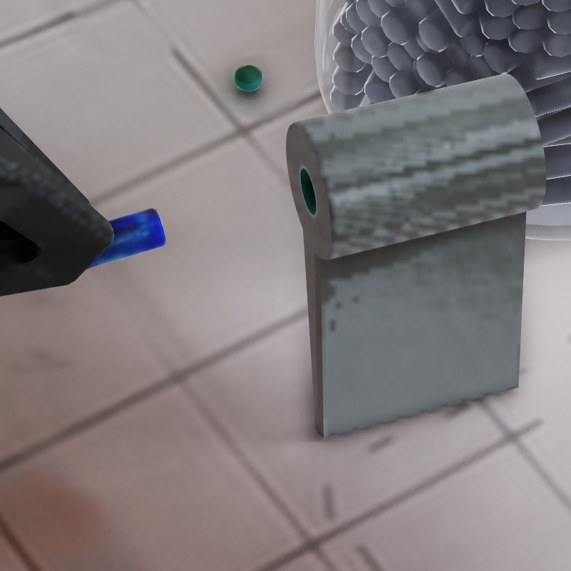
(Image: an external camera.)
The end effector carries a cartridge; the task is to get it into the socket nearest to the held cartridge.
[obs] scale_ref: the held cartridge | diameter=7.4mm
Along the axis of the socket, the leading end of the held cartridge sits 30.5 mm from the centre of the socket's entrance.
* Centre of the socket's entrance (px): [308, 191]
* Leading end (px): [161, 225]
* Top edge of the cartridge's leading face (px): [155, 205]
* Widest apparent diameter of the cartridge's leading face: 41 px
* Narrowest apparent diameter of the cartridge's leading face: 4 px
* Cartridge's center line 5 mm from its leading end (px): [134, 233]
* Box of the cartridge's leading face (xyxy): [155, 205, 167, 245]
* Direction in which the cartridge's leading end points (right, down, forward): [0.94, -0.29, 0.16]
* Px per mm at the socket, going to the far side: 1.3
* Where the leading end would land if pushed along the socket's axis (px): [319, 188]
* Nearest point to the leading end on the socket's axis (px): [152, 228]
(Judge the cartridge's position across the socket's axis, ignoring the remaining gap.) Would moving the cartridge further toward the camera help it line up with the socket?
No
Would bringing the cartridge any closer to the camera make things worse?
Yes
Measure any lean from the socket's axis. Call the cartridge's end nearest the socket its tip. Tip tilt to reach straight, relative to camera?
5.0° away from the camera.
